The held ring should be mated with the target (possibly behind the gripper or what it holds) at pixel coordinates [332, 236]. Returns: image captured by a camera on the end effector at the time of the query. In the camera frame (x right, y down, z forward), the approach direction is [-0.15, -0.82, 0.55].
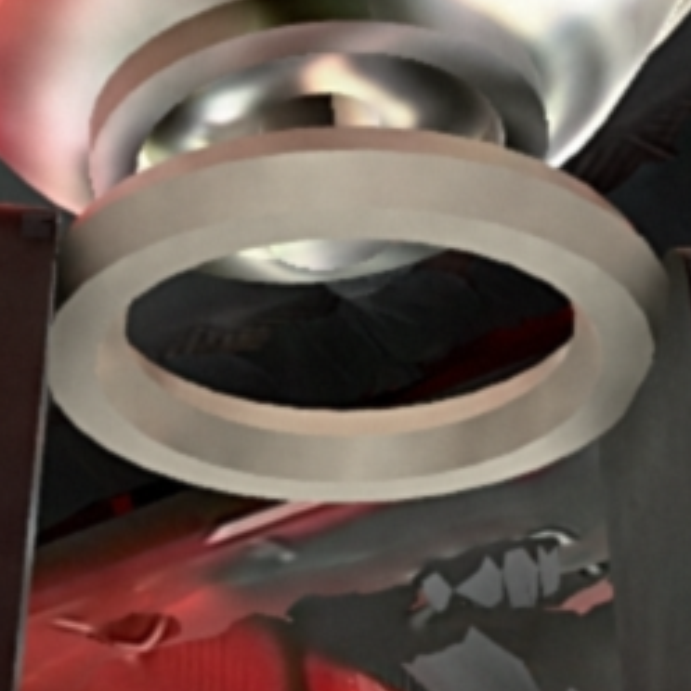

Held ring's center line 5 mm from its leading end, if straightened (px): x=360, y=365
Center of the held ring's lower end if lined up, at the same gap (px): x=336, y=272
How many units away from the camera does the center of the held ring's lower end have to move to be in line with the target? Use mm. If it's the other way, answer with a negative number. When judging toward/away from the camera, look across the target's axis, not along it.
-3.3
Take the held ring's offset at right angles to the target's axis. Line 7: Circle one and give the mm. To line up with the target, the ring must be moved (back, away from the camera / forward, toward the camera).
Forward, toward the camera, 3.3 mm
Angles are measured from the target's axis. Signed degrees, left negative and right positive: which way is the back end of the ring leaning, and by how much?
-6°
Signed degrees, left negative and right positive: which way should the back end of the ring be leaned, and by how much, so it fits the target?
+6°
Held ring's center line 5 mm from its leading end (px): x=352, y=365
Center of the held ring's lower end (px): x=352, y=297
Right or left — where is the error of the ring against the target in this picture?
Right
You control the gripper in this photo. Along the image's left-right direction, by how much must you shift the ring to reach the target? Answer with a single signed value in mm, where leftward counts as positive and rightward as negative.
+0.8 mm
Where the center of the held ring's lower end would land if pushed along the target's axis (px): x=347, y=261
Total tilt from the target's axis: 6°
